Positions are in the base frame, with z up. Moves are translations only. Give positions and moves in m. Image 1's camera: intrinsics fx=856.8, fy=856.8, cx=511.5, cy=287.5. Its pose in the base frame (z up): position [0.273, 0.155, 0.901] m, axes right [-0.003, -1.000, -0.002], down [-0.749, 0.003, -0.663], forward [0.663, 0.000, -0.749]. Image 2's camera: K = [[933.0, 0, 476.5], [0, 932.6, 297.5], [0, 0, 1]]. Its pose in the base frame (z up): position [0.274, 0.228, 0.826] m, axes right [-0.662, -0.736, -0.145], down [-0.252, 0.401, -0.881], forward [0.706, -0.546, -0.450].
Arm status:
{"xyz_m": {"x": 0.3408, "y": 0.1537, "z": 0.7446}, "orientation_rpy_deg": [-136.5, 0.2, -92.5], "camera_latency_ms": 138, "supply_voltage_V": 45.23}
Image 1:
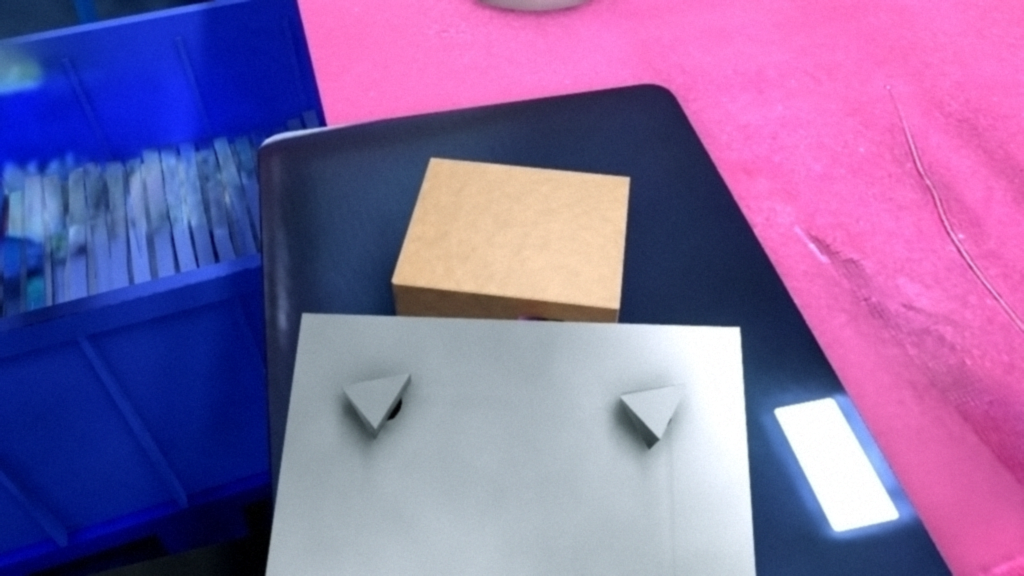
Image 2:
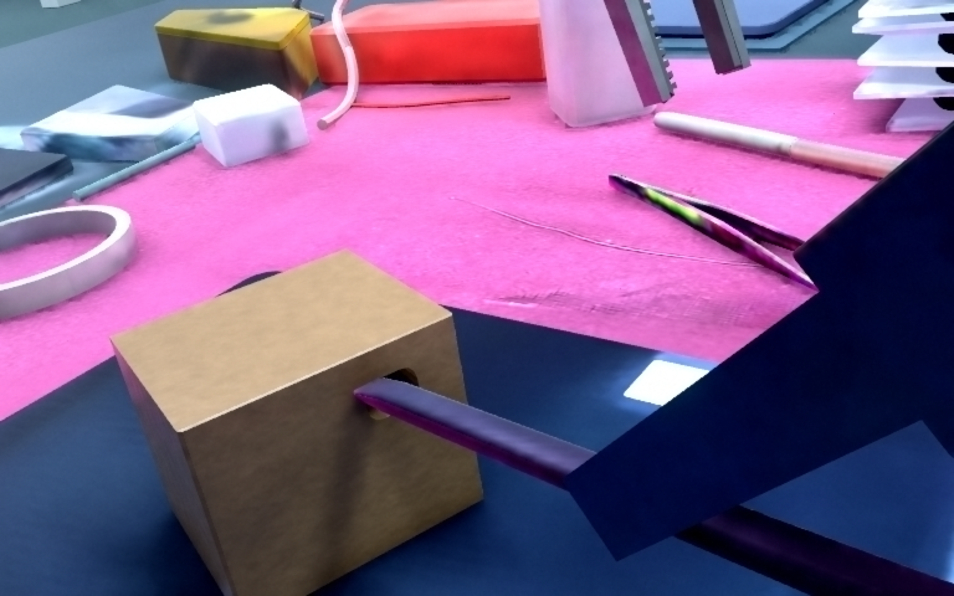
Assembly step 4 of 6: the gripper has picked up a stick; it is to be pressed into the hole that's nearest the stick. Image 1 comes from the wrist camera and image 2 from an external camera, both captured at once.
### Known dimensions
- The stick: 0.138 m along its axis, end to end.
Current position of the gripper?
{"x": 0.3408, "y": 0.1537, "z": 0.7446}
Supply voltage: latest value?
45.23 V
